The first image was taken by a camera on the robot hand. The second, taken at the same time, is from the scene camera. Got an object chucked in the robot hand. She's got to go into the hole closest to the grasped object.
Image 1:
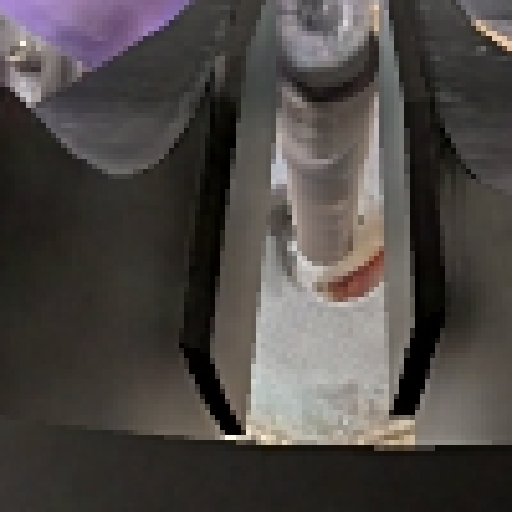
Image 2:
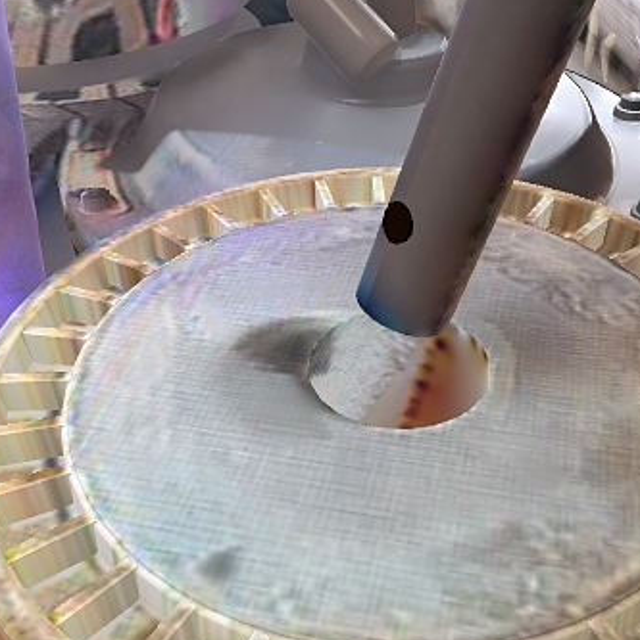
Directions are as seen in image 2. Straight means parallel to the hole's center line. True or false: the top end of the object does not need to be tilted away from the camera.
True
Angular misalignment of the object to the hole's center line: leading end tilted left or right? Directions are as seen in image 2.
left
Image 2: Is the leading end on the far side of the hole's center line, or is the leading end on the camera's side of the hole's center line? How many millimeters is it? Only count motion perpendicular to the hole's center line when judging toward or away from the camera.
0.1 mm to the camera's side
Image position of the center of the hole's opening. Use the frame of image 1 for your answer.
(340, 245)
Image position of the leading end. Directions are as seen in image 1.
(325, 236)
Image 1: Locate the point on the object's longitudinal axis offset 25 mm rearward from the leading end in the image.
(325, 207)
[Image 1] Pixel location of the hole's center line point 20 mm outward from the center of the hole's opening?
(310, 226)
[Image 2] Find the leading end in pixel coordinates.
(401, 309)
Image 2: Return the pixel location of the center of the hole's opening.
(399, 365)
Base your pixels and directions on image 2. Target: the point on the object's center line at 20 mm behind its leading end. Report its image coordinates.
(453, 182)
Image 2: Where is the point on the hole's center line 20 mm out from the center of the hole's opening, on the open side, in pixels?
(403, 252)
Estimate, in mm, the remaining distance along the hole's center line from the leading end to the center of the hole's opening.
10.4 mm
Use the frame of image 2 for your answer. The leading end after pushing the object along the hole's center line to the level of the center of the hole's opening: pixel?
(399, 365)
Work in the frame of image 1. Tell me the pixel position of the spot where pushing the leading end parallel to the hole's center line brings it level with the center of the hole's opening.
(340, 246)
